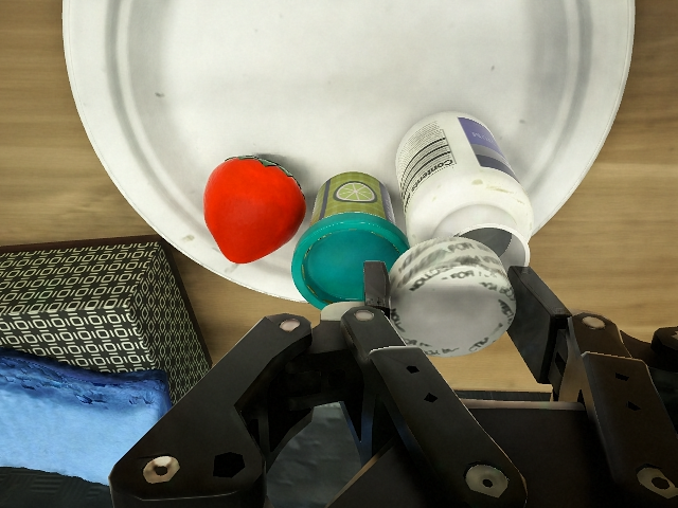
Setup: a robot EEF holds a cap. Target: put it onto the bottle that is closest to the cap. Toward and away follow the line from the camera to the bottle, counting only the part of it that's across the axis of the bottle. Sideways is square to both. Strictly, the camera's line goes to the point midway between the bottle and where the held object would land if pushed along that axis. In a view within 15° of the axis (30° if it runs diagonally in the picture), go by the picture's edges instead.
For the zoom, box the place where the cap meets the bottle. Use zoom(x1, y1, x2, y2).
zoom(300, 100, 620, 420)
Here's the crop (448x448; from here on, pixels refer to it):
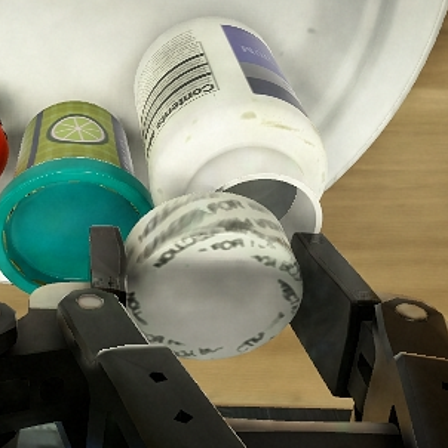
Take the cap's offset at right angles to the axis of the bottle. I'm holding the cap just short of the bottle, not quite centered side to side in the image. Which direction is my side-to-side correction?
Rightward.
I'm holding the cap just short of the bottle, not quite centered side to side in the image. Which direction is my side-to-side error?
Leftward.
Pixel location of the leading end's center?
[202, 254]
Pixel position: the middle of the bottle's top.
[255, 228]
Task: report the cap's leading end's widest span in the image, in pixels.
163 px
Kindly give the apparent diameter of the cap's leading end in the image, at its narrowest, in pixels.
122 px
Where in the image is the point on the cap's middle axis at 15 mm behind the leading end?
[212, 296]
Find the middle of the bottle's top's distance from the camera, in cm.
17.1 cm
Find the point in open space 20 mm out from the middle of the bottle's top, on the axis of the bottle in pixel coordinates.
[275, 285]
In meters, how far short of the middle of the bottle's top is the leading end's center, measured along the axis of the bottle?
0.003 m
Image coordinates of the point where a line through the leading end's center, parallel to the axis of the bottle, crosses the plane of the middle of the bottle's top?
[201, 247]
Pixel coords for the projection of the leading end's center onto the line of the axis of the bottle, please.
[257, 235]
